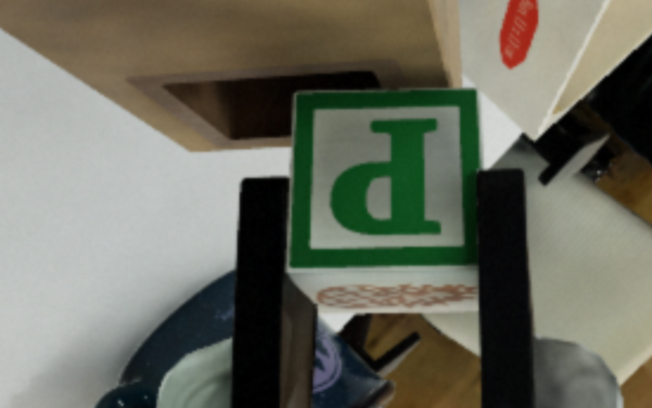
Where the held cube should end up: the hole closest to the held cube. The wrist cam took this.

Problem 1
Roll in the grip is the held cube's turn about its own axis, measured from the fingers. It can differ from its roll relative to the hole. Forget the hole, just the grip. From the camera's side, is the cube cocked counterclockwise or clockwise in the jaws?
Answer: clockwise

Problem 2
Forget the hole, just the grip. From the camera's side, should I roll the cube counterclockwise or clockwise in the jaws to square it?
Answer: counterclockwise

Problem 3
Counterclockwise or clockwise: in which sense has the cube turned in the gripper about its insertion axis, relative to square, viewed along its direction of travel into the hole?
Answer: Clockwise

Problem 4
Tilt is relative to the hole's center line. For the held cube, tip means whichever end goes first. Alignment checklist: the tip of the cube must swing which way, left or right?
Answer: left

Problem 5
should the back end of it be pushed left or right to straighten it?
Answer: right

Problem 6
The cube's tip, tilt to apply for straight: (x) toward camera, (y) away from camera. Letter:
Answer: x

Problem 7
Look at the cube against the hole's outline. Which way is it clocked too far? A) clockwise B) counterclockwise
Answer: A

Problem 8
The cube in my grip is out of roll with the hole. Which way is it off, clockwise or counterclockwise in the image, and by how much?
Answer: Clockwise, by 6°.

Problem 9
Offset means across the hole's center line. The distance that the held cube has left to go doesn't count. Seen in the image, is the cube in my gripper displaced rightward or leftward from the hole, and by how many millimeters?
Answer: Rightward, 16.8 mm

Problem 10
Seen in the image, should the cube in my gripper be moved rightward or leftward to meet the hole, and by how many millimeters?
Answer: Leftward, 16.8 mm
